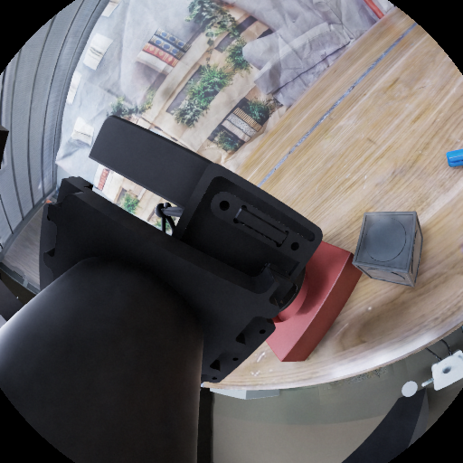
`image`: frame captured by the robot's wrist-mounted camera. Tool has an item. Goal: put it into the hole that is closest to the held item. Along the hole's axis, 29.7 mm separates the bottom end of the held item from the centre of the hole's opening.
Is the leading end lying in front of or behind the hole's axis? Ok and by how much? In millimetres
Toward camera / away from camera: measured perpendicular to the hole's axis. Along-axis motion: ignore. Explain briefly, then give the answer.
Leading end at (279, 278), hole at (280, 289)
Gap along the axis ≈ 29.7 mm
Pushed straight in, it lands at (296, 285)
Its miss has a component of 13.3 px toward the viewer
Scale that way ≈ 0.58 px/mm
Offset = 13.3 / 0.58 = 22.9 mm
=> in front, 22.9 mm
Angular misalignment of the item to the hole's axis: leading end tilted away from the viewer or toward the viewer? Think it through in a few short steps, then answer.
If it were straight, the item would be seen about 48° from end-on
It's seen about 54° from end-on
Its rear end leans 54 - 48 = 6° away from the viewer, so its leading end points toward the viewer
=> toward
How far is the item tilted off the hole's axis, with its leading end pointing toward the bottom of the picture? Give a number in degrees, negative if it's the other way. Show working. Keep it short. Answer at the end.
Leading end at (279, 278)
50 mm back along its center line: (239, 261)
If it were straight, that would be at (241, 263)
The difference has a component of 0.9 px toward the top of the picture
At about 1.07 px/mm, that's 0.9 / 1.07 = 0.8 mm
Its rear end leans asin(0.8 / 50) = 1° that way, so its leading end points toward the bottom of the picture
=> 1
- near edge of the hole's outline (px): (305, 299)
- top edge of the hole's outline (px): (292, 257)
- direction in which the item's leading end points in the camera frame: [0.85, 0.43, 0.30]
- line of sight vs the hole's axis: 46°
